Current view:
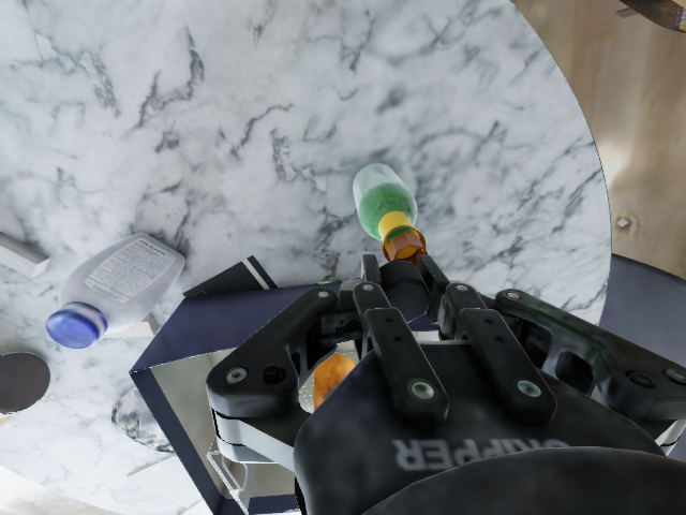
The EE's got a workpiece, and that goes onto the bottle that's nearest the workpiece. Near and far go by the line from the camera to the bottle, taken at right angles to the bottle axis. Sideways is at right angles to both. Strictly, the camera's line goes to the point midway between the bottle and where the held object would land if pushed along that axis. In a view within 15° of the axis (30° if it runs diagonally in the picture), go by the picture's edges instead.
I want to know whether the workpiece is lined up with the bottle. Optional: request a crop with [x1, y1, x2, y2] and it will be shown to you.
[340, 200, 470, 330]
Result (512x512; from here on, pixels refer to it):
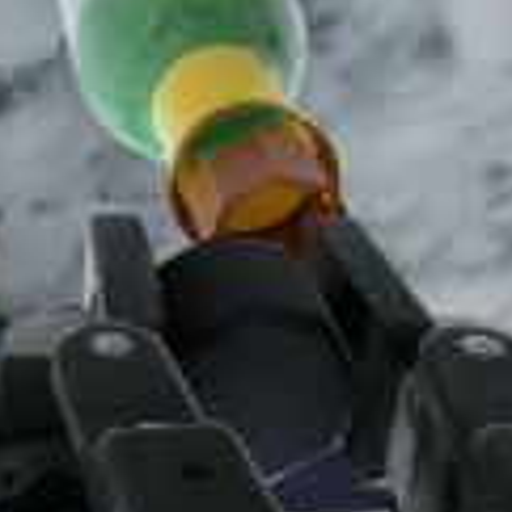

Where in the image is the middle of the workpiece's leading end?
(223, 314)

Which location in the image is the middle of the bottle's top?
(281, 243)

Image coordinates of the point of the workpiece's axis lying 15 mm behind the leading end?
(244, 374)

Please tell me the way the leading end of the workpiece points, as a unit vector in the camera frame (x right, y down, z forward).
[-0.02, -0.44, 0.90]

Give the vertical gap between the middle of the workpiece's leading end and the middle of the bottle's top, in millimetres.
12.2

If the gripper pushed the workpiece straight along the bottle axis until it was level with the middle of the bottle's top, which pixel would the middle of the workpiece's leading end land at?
(208, 271)

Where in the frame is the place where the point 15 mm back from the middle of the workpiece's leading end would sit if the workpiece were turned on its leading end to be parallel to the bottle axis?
(244, 376)

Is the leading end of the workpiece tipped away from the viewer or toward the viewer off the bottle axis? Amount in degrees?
1° away
